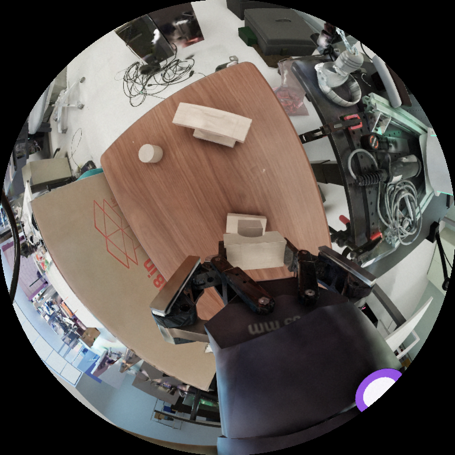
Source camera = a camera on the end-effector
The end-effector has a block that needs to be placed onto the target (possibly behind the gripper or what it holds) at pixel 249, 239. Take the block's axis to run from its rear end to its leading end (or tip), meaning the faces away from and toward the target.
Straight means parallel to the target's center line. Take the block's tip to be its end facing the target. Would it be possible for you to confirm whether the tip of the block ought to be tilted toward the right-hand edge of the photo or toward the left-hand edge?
It ought to be tilted toward the right-hand edge.
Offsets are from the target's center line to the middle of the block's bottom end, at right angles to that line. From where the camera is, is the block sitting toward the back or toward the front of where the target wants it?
back
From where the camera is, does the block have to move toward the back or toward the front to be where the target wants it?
front
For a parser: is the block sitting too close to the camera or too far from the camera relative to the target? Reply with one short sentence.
It is too far from the camera.
